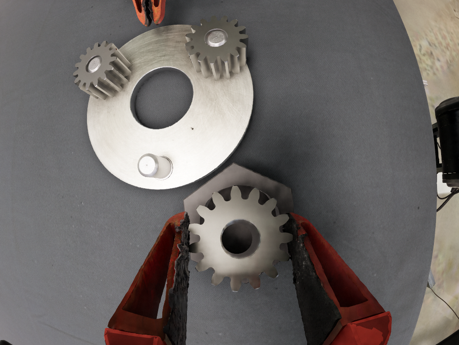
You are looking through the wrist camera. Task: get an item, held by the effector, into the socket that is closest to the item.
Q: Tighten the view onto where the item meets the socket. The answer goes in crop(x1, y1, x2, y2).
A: crop(170, 140, 340, 310)
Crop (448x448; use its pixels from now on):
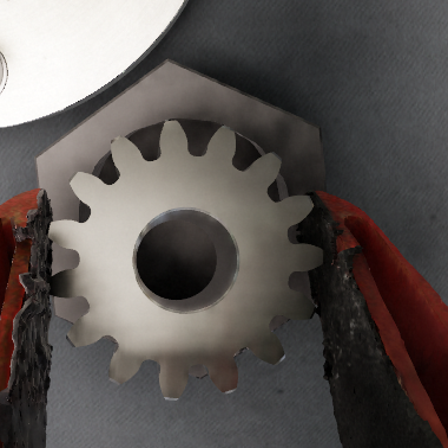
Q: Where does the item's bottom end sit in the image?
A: (176, 260)
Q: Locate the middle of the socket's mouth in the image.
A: (185, 227)
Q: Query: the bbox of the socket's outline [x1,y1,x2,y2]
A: [79, 118, 293, 328]
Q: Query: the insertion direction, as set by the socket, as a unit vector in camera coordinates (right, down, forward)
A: [0.05, 0.05, 1.00]
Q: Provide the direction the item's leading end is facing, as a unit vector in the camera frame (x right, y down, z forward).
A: [-0.03, 0.28, 0.96]
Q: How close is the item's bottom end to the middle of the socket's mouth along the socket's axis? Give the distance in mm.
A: Can't tell exactly when looking along the axis: about 5 to 18 mm. A look from the side would help.
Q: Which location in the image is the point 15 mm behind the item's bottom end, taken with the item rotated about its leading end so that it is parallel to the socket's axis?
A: (174, 281)
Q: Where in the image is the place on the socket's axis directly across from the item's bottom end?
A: (185, 236)
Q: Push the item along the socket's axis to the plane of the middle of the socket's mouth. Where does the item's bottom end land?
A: (177, 248)
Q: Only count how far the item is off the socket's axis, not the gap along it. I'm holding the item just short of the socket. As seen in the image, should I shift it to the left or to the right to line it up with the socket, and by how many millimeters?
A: To the right, 1.6 mm
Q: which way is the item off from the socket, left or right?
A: left
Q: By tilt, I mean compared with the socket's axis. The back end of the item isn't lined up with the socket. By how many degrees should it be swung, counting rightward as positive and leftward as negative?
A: -4.5°
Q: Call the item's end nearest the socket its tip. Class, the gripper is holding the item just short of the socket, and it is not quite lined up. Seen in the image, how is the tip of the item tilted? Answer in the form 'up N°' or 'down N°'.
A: down 13.5°
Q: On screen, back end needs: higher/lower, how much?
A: Lower, 13.5°
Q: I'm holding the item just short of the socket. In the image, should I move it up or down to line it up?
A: up
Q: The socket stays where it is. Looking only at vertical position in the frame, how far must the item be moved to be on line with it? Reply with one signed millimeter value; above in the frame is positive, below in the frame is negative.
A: +4.5 mm
